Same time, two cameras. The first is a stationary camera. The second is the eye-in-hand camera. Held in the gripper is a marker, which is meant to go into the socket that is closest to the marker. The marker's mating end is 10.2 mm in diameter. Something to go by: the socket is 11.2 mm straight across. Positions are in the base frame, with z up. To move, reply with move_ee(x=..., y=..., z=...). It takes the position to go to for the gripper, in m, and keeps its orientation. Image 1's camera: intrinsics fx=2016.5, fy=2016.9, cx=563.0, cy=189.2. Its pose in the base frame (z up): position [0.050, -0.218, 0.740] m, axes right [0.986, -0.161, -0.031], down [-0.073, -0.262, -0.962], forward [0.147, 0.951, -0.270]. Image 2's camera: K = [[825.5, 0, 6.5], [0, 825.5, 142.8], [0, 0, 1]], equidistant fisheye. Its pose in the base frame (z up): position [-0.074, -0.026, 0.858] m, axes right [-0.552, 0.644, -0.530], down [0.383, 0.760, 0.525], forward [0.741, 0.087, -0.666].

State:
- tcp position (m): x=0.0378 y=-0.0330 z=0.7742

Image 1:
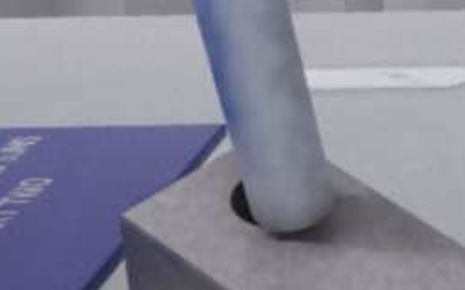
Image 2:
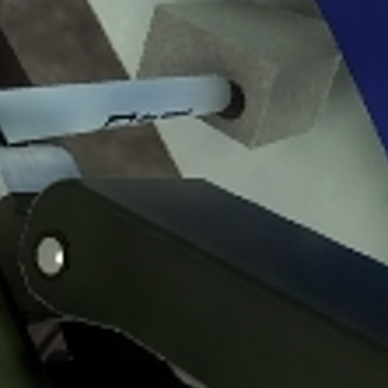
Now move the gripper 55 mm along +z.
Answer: move_ee(x=0.0378, y=-0.0330, z=0.8292)
